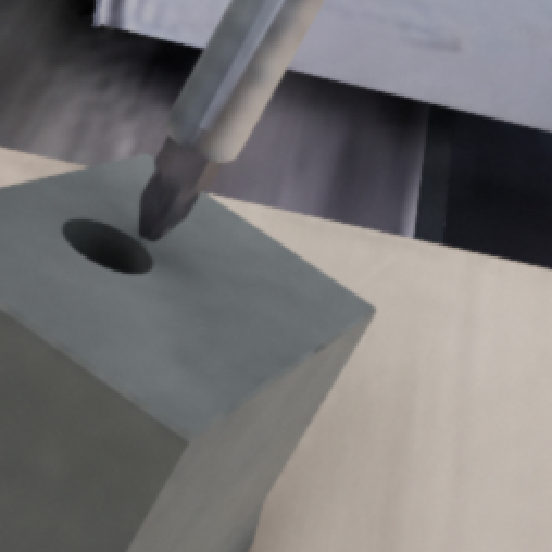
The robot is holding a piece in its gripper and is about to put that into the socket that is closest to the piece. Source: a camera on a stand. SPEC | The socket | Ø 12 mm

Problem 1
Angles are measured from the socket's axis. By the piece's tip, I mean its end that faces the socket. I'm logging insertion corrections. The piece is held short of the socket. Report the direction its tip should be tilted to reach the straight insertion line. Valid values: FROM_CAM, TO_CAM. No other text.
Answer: FROM_CAM

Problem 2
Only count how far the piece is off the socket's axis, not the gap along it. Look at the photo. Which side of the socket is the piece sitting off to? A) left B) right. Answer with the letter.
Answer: B

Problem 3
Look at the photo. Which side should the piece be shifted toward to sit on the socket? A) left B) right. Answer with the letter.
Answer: A

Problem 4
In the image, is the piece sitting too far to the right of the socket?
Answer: Yes

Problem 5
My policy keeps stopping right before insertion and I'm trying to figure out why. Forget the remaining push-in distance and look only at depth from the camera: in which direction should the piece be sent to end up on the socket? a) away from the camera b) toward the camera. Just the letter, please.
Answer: b
